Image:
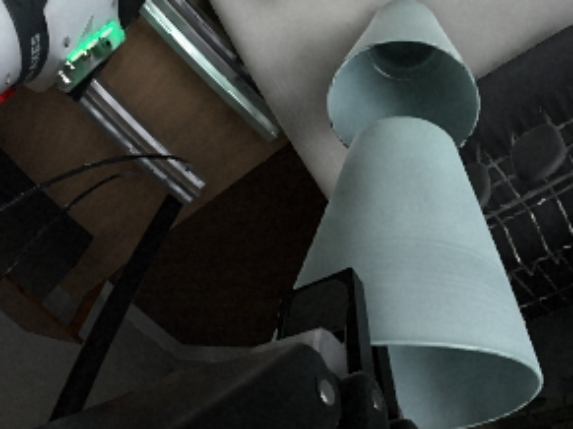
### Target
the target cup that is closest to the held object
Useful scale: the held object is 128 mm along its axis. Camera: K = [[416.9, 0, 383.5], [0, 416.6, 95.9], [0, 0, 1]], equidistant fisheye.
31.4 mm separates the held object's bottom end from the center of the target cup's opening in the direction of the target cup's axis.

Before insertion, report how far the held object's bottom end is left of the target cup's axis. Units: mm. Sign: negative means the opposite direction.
-0.6
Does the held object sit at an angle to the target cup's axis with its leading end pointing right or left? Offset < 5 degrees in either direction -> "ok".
ok
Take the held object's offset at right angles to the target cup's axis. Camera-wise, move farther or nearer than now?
Nearer
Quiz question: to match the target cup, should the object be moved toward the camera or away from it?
Toward it
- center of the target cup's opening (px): (403, 109)
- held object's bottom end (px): (403, 159)
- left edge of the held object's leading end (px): (349, 157)
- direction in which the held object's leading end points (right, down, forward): [0.04, -0.49, 0.87]
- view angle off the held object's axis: 38 degrees
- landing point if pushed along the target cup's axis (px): (404, 125)
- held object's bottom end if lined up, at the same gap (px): (402, 142)
